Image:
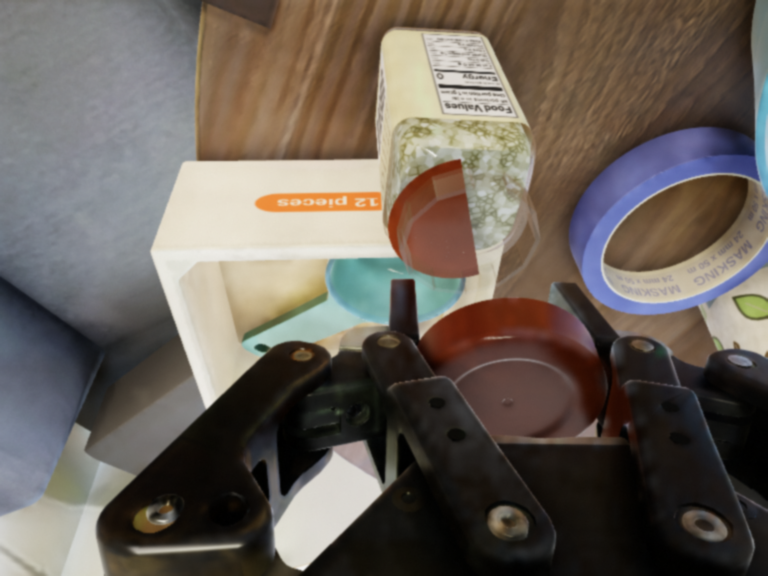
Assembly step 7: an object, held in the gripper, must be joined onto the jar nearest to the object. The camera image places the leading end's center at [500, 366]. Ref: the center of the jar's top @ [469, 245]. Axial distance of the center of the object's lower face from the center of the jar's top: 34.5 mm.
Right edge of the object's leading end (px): [594, 348]
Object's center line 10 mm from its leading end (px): [506, 398]
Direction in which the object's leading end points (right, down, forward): [0.01, -0.62, 0.79]
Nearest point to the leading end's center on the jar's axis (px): [493, 341]
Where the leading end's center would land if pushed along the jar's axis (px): [476, 271]
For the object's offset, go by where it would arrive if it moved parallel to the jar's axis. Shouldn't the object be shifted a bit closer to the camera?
Yes
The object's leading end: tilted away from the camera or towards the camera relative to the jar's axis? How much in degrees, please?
7° away
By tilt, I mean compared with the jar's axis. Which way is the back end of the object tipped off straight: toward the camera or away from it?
The back end is tipped toward the camera.
